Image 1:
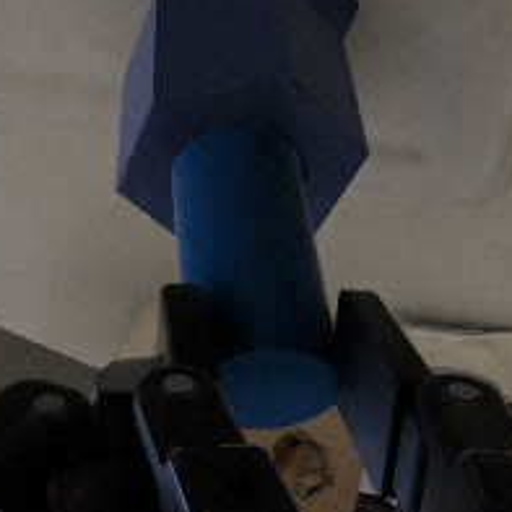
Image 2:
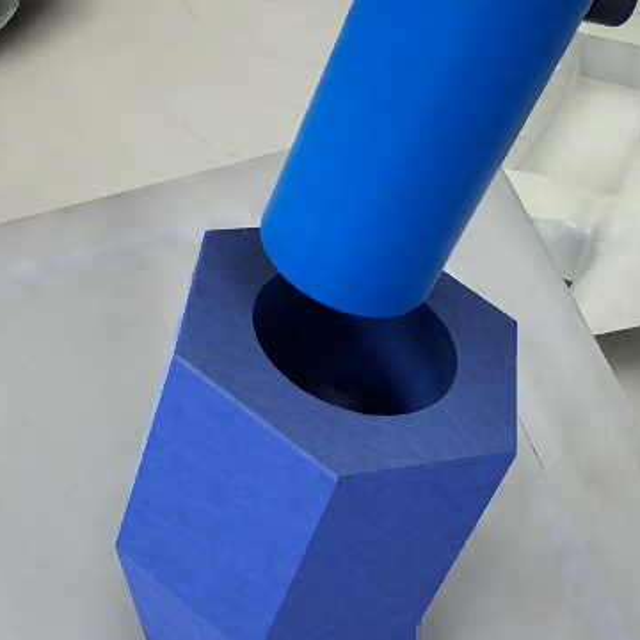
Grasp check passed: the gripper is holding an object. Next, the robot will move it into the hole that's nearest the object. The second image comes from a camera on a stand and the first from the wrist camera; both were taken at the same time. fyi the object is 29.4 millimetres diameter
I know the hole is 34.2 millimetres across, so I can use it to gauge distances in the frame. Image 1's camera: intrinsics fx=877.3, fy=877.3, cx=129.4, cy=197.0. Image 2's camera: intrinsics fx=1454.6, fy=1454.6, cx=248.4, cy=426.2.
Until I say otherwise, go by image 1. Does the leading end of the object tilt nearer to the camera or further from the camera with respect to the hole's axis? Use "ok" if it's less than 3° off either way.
ok
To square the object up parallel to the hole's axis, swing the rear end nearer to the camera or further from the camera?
nearer
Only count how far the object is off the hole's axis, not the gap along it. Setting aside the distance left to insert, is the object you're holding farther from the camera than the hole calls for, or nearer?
Nearer
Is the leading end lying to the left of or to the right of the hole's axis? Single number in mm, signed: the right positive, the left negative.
-1.0
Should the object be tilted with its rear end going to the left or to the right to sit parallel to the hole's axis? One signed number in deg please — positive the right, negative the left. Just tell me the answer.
-2.9
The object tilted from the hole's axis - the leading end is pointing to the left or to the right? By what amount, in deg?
2.9° left
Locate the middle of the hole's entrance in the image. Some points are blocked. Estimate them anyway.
(239, 175)
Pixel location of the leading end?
(234, 169)
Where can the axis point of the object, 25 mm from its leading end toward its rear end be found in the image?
(246, 252)
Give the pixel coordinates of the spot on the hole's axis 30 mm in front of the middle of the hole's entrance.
(245, 268)
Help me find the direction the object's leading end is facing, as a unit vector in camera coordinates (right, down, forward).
[-0.02, -0.73, 0.68]
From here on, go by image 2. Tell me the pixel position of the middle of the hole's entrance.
(356, 336)
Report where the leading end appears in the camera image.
(346, 252)
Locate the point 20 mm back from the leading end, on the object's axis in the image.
(393, 155)
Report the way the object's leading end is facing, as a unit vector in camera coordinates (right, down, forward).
[-0.31, 0.64, 0.70]
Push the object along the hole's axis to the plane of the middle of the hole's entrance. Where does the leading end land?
(331, 291)
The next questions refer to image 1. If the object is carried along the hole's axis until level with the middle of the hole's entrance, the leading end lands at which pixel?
(233, 144)
